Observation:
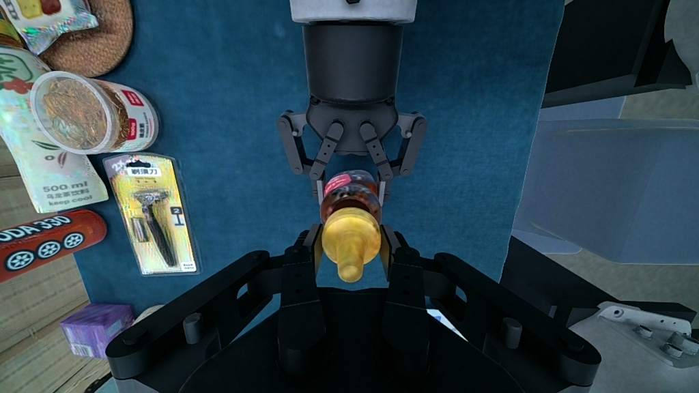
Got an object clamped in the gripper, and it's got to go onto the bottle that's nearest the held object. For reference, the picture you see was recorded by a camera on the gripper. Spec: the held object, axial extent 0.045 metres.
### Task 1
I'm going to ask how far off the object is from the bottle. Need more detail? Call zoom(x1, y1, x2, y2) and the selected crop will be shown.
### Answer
zoom(300, 180, 420, 300)
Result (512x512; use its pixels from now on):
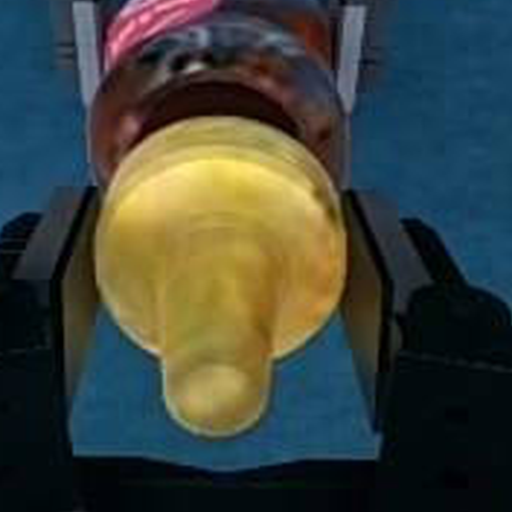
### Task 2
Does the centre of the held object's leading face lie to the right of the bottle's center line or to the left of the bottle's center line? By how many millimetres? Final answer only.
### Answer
0.6 mm right
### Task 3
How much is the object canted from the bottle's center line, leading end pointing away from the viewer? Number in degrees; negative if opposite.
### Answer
-3
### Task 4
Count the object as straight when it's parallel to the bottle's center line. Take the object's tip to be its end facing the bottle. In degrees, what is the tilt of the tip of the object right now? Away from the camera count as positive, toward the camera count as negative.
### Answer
-3°
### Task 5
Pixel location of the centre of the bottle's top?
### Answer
(217, 182)
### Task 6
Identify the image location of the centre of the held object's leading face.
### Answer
(220, 224)
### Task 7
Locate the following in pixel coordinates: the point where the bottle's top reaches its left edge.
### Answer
(124, 181)
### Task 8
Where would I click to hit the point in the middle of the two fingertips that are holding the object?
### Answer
(220, 253)
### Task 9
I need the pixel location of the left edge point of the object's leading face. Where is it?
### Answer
(101, 223)
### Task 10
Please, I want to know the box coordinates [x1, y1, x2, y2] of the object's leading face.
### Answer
[103, 113, 339, 326]
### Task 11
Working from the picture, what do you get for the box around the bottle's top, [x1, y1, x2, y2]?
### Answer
[125, 93, 310, 266]
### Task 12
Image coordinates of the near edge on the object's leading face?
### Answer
(221, 112)
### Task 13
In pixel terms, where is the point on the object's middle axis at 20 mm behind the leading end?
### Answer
(219, 284)
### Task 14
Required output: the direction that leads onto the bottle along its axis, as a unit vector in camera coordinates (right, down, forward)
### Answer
[0.01, -0.26, 0.97]
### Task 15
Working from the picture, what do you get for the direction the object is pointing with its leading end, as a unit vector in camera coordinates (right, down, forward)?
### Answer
[0.02, -0.31, 0.95]
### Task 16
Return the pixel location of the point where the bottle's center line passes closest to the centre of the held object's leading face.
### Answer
(217, 223)
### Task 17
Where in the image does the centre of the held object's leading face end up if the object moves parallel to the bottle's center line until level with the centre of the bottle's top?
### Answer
(220, 183)
